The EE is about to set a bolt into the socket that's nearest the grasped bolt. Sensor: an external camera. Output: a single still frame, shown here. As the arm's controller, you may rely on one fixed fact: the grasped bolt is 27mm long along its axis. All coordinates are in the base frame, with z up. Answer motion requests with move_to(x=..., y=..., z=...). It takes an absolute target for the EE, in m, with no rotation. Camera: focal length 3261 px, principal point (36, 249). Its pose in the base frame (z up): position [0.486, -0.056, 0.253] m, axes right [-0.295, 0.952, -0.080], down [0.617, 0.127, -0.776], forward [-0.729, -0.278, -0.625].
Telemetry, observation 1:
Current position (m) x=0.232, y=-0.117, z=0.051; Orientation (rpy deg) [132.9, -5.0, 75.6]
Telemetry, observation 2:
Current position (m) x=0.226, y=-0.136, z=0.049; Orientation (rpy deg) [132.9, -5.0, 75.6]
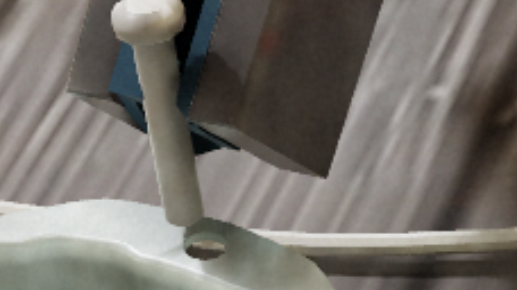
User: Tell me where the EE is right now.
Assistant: x=0.226, y=-0.136, z=0.049
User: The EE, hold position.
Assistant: move_to(x=0.226, y=-0.136, z=0.049)
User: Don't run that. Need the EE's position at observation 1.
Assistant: x=0.232, y=-0.117, z=0.051
